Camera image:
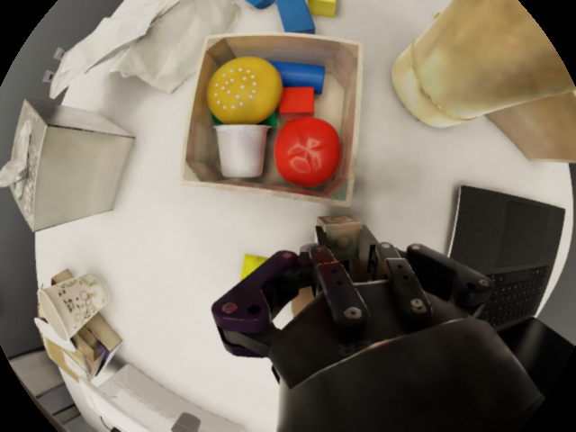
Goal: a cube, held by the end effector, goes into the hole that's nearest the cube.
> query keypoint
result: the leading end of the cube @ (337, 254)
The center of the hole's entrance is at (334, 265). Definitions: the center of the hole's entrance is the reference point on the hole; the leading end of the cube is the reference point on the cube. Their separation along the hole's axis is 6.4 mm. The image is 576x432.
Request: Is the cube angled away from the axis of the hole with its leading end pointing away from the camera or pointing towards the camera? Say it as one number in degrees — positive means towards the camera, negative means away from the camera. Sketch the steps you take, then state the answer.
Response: If it were straight, the cube would be seen about 69° from end-on
It's seen about 69° from end-on
Its tail end leans 69 - 69 = 0°
Final answer: 0
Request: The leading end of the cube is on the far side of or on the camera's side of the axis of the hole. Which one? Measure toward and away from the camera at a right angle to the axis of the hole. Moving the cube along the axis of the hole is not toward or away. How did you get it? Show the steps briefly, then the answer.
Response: Leading end at (337, 254), hole at (334, 265)
Gap along the axis ≈ 6.4 mm
Pushed straight in, it lands at (337, 261)
Its miss has a component of 3.9 px away from the camera
Scale that way ≈ 0.48 px/mm
Offset = 3.9 / 0.48 = 8.1 mm
Final answer: far side
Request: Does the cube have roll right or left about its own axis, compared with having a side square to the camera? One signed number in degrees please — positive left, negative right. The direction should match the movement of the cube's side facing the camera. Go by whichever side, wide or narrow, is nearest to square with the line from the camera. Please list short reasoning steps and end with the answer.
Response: Across its leading end, its midline runs from (320, 255) to (354, 252)
Square to the camera, that would run from (319, 253) to (355, 254)
So it's rolled about 17° right
Final answer: -17
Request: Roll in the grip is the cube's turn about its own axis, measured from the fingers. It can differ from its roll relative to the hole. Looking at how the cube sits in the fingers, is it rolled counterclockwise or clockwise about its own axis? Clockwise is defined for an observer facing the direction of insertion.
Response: counterclockwise
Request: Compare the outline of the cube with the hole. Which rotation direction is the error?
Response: Counterclockwise
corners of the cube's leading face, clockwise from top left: (316, 249), (348, 246), (360, 258), (324, 262)
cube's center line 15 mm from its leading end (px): (338, 236)
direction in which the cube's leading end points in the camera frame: [0.04, 0.98, 0.19]
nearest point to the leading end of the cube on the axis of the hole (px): (334, 257)
